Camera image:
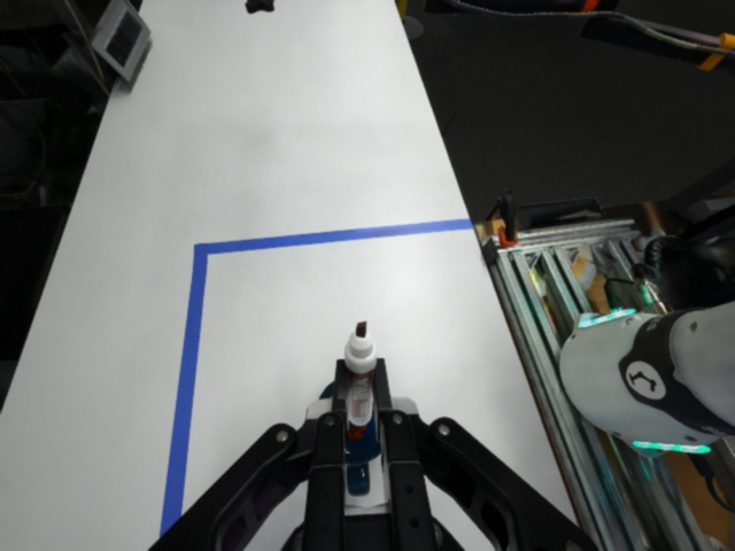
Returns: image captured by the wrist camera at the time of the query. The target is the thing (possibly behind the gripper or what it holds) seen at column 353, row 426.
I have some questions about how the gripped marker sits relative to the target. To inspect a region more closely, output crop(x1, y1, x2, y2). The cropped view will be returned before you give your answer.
crop(310, 350, 430, 470)
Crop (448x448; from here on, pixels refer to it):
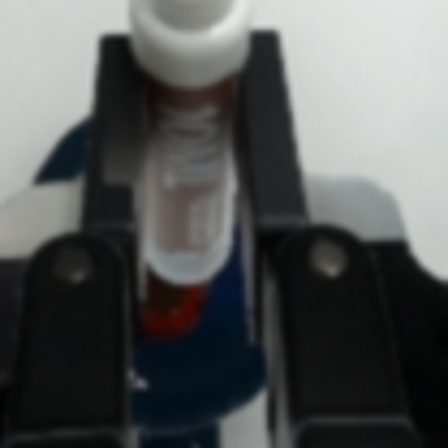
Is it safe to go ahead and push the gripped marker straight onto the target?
No. Swing the gripped marker's tail end 21° down in the image, pivoting on its leading end. Move the gripped marker 4.9 mm left and 9.3 mm down in the image. Then slide it straight on.
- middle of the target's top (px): (161, 288)
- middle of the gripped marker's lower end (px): (186, 237)
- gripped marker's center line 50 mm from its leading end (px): (188, 126)
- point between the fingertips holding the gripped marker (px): (189, 85)
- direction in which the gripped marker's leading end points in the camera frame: [-0.03, 0.71, 0.70]
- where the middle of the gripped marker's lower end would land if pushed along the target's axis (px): (186, 236)
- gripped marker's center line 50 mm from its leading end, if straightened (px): (187, 250)
